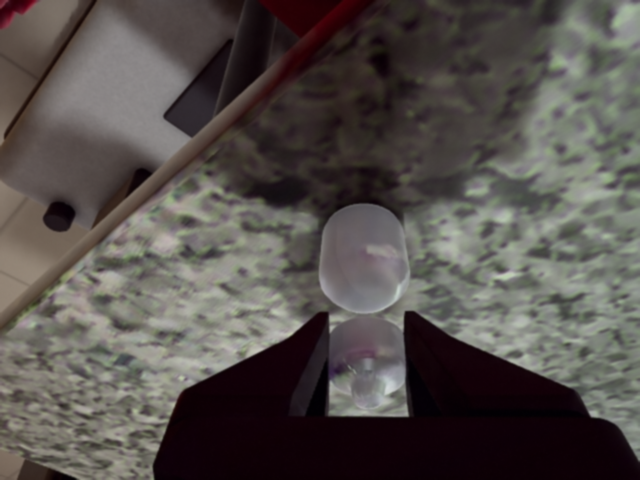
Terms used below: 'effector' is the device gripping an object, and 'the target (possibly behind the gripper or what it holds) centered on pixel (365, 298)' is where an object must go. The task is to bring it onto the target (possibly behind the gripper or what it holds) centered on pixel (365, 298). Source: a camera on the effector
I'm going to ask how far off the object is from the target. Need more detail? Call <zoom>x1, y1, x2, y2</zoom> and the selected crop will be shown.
<zoom>250, 230, 460, 440</zoom>
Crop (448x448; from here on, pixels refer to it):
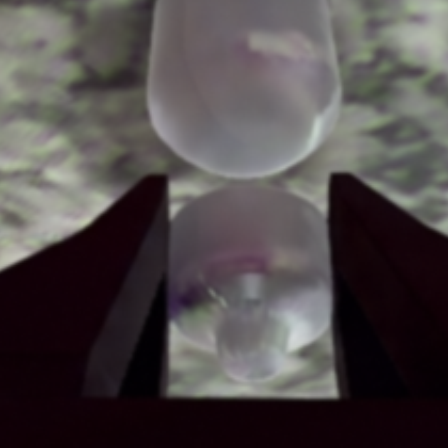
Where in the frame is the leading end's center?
(248, 234)
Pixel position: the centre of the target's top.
(245, 145)
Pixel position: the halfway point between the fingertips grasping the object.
(248, 214)
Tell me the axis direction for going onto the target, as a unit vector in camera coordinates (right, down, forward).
[0.03, -0.70, 0.71]
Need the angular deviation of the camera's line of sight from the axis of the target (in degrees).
50
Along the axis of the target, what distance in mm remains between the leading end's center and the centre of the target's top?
17.2 mm
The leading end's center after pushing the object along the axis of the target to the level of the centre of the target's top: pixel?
(245, 138)
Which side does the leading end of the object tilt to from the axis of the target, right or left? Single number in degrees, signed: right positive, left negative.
0
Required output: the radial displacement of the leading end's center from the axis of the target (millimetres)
1.7
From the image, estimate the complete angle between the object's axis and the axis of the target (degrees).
1
